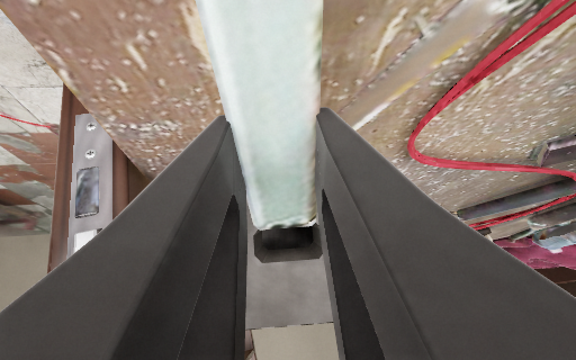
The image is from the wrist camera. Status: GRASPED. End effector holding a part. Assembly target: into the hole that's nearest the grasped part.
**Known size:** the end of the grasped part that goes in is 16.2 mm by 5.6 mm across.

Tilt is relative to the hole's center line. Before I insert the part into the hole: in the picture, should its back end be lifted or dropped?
Dropped

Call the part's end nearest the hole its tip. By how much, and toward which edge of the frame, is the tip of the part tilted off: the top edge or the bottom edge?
33.7° toward the bottom edge

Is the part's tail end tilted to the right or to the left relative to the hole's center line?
Left

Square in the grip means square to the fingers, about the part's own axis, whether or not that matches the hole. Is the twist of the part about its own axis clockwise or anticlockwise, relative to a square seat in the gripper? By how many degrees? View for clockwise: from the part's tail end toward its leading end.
Anticlockwise, 1.2 degrees

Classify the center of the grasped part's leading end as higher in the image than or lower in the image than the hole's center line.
Higher
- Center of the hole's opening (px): (289, 242)
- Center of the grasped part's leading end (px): (284, 219)
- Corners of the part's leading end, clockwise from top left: (254, 213), (314, 207), (317, 225), (254, 231)
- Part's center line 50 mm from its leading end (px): (263, 14)
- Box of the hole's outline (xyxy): [253, 222, 324, 263]
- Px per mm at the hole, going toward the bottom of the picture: 3.3

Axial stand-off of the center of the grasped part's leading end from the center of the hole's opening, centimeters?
Can't tell exactly when looking along the axis: roughly 0.8 to 1.9 cm. A side view would settle it.
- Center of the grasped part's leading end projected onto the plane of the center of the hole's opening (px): (284, 218)
